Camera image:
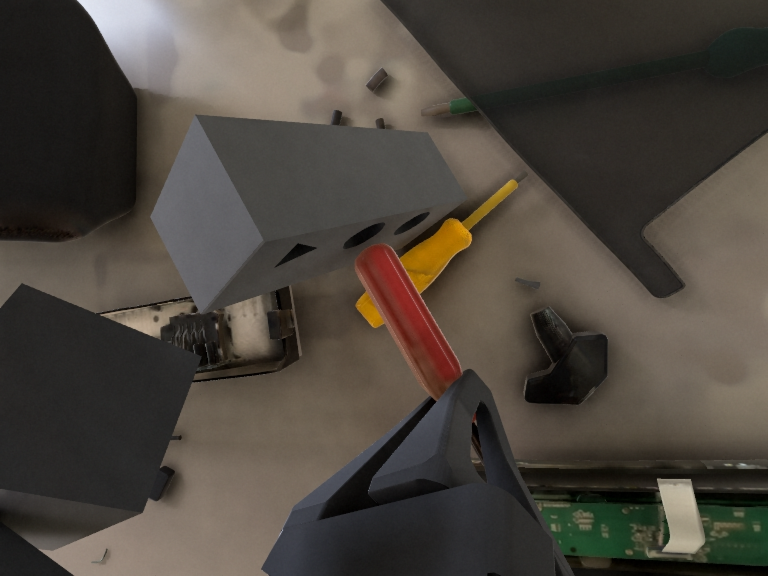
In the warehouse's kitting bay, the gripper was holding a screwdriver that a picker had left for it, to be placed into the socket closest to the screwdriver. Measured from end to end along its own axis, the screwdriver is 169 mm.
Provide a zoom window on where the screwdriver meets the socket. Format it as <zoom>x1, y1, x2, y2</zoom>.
<zoom>290, 200, 480, 390</zoom>
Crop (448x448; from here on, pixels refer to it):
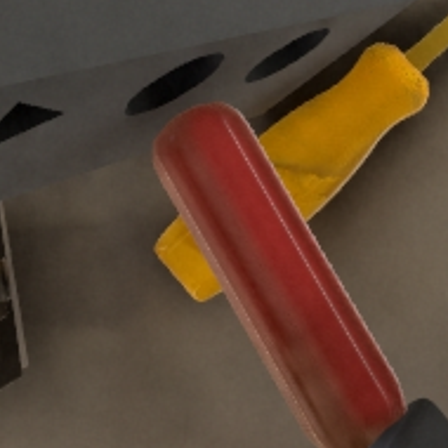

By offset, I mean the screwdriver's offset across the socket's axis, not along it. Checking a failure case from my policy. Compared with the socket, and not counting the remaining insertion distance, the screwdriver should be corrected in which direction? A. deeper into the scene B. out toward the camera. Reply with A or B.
B
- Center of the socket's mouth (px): x=174, y=84
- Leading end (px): x=183, y=114
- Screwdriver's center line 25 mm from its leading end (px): x=256, y=240
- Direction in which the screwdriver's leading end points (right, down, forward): [-0.50, -0.86, 0.10]
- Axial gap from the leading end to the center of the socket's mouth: 3.7 mm
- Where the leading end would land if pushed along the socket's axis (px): x=172, y=95
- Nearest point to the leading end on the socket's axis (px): x=185, y=104
